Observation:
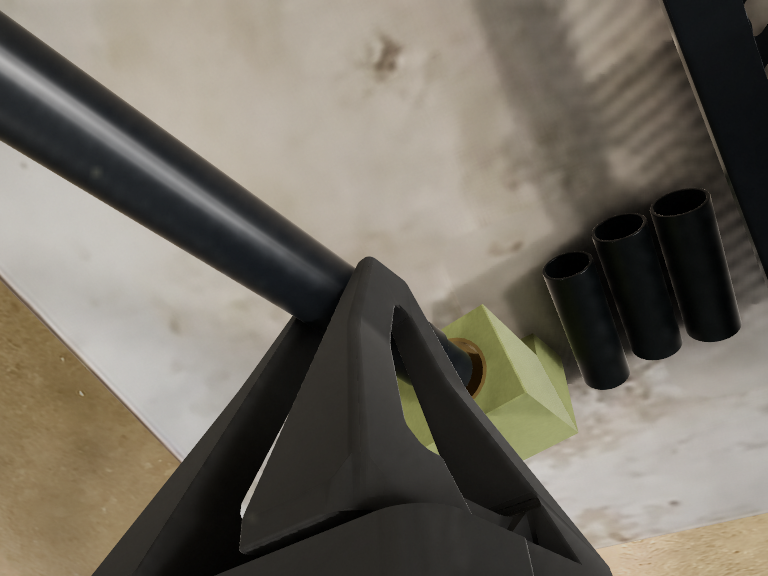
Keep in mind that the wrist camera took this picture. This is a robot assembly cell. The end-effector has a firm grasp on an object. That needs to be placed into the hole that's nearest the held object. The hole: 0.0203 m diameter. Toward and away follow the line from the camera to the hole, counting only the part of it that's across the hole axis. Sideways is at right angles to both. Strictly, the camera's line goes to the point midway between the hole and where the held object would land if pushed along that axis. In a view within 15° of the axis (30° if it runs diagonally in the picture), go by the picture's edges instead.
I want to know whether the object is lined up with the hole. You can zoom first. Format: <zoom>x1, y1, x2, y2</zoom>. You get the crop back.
<zoom>280, 240, 560, 520</zoom>
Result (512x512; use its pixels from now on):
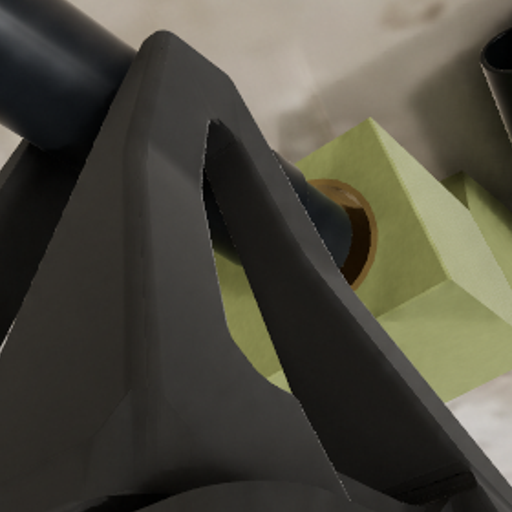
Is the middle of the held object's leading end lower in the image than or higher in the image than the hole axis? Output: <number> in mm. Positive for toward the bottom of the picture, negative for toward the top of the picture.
0.4
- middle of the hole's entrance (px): (313, 243)
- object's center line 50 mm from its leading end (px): (79, 92)
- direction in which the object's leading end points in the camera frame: [0.66, 0.48, 0.57]
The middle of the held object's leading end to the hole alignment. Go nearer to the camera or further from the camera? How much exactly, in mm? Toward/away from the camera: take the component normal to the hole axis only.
further, 4.3 mm
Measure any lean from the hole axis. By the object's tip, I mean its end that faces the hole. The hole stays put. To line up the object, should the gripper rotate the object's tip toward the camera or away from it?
Rotate the tip 12° away from the camera.
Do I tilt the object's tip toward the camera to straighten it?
No.
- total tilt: 12°
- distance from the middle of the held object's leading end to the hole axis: 4.3 mm
